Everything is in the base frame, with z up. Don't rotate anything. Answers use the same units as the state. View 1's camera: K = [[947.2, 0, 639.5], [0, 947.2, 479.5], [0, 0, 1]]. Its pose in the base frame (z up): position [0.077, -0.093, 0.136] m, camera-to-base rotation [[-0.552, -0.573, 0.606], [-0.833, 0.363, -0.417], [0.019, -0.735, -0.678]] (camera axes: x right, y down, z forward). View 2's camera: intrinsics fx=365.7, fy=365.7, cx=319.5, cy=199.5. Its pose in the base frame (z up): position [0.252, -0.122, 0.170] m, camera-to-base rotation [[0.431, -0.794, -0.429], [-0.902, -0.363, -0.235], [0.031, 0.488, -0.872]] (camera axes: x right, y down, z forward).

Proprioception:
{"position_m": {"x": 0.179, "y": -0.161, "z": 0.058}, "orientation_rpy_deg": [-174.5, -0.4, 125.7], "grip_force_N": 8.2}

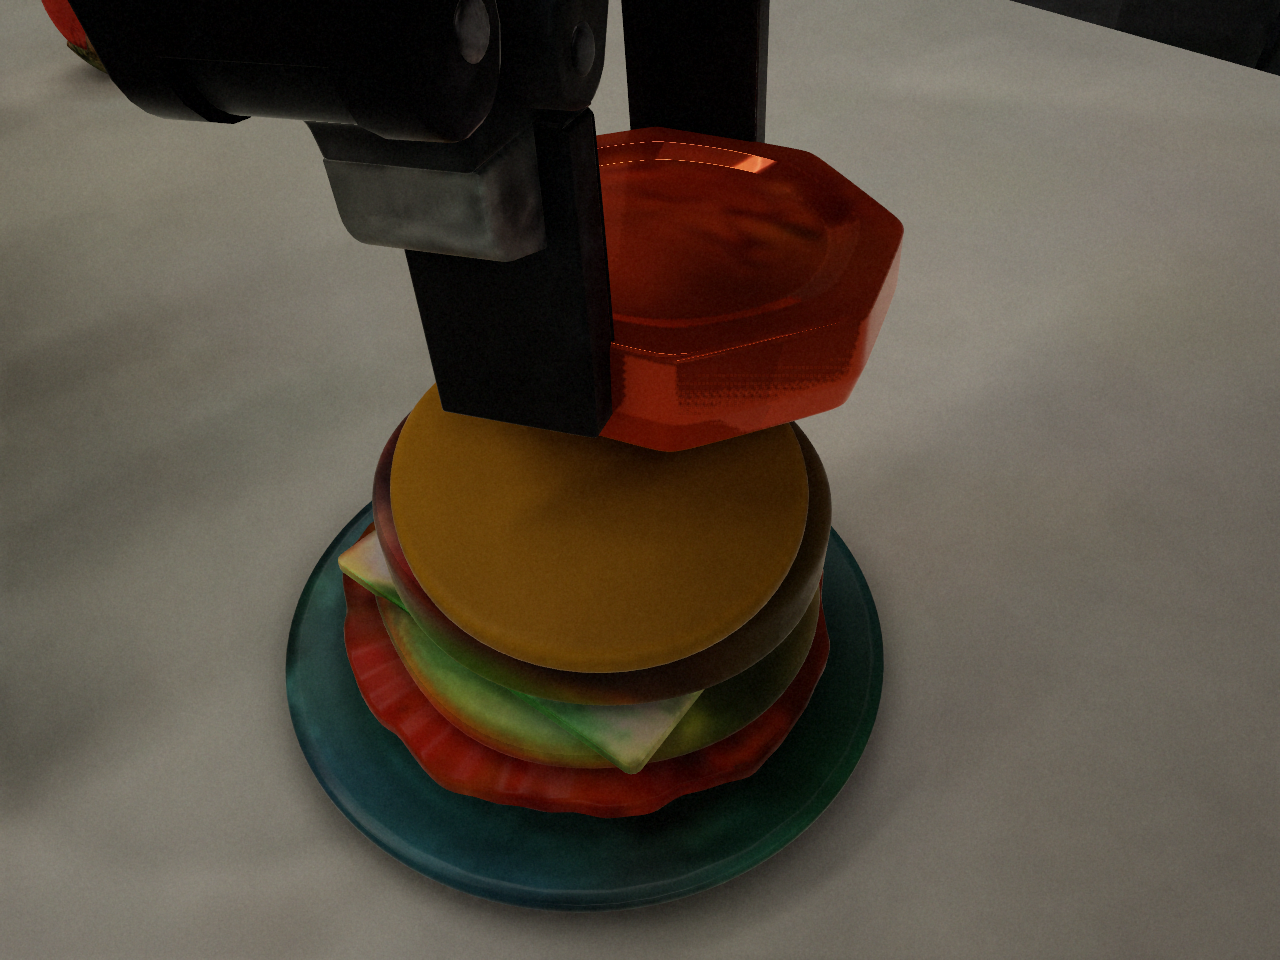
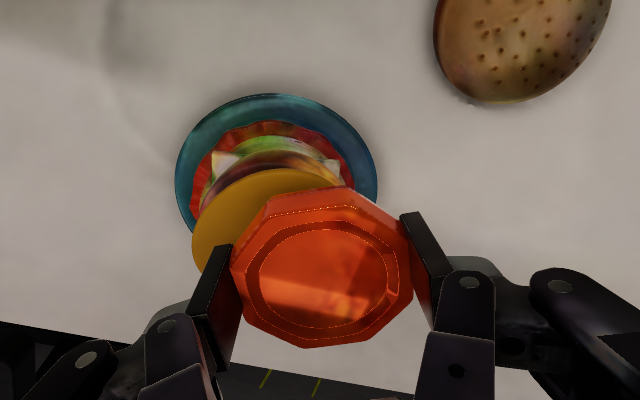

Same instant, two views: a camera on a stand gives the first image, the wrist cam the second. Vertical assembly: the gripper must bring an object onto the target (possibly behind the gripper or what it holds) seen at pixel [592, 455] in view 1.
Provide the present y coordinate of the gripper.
-0.161
